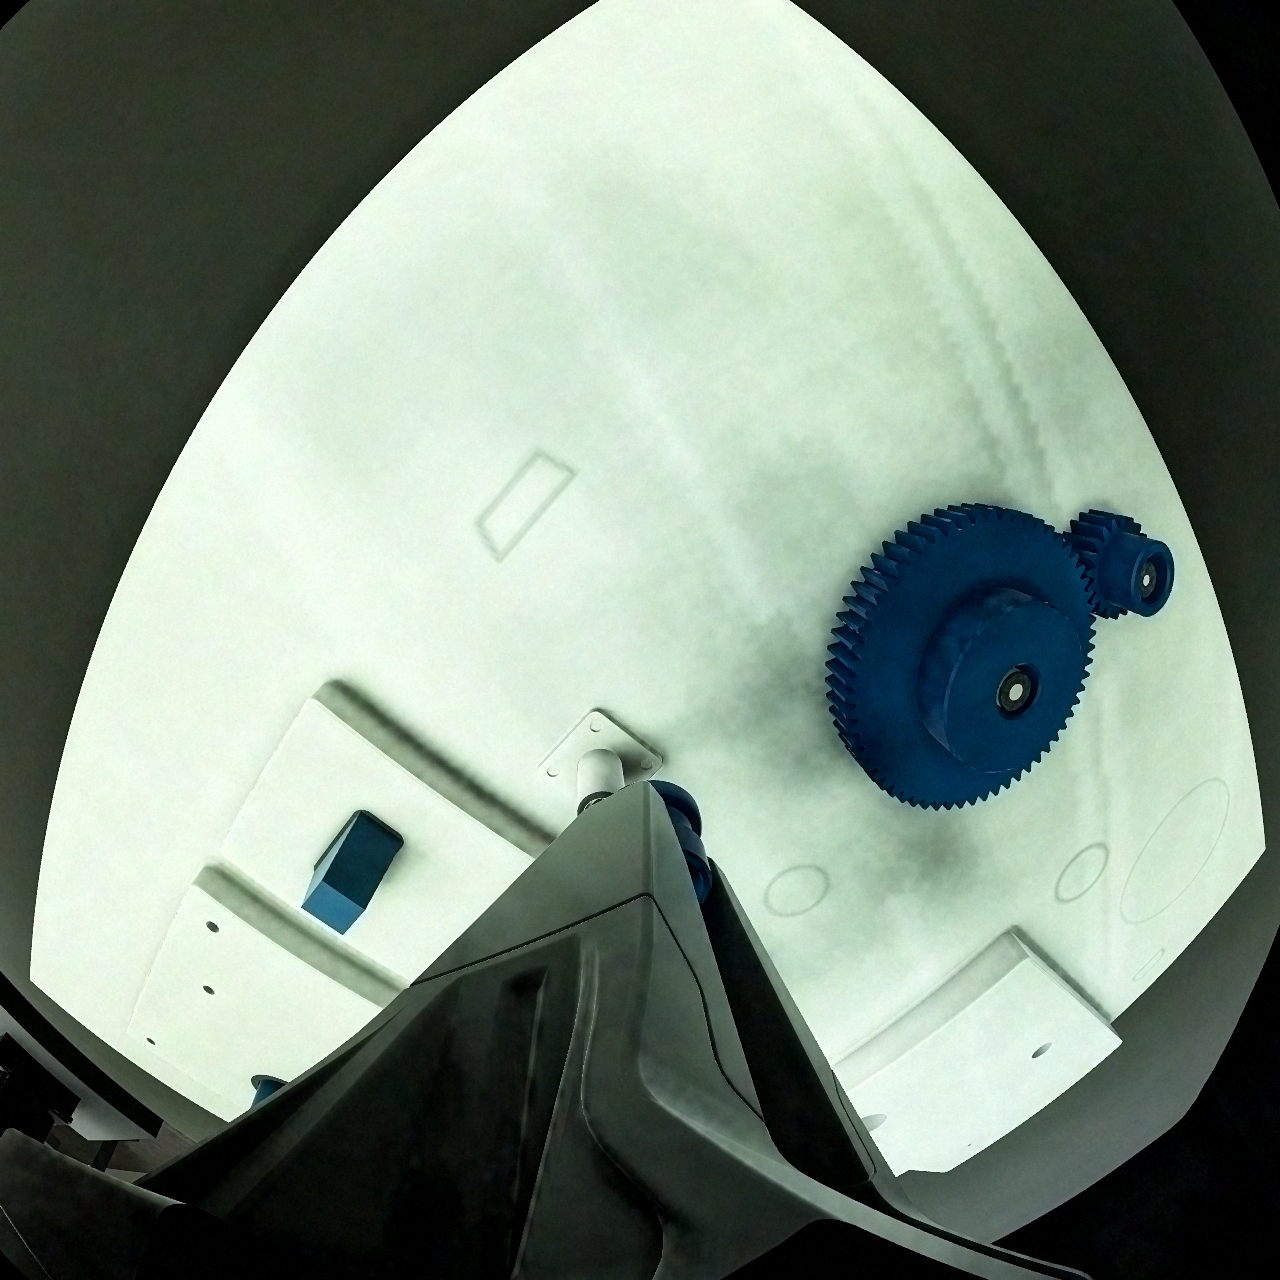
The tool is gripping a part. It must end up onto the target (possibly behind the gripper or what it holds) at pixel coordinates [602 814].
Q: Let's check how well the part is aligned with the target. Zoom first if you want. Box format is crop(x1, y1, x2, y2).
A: crop(540, 720, 740, 920)
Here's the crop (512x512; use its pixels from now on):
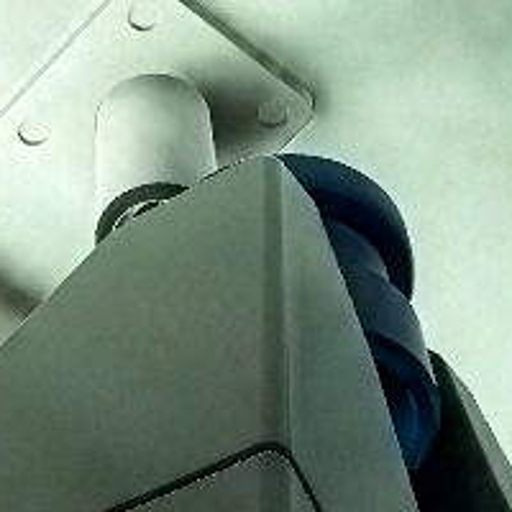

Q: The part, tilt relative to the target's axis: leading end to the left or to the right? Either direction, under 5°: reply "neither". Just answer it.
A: neither

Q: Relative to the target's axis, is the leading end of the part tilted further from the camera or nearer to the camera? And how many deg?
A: nearer, 1°

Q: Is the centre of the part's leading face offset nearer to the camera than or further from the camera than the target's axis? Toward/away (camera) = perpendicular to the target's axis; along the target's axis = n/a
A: nearer

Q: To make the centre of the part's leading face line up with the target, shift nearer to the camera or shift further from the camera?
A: further

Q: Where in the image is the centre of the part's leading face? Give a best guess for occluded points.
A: (281, 255)

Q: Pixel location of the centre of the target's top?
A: (160, 242)

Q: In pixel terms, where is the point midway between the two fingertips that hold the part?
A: (262, 301)

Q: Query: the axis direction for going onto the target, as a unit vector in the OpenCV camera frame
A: [-0.09, -0.30, 0.95]

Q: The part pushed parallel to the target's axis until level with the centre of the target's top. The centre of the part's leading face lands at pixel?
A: (266, 170)

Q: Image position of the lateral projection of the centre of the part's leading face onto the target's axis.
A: (166, 331)
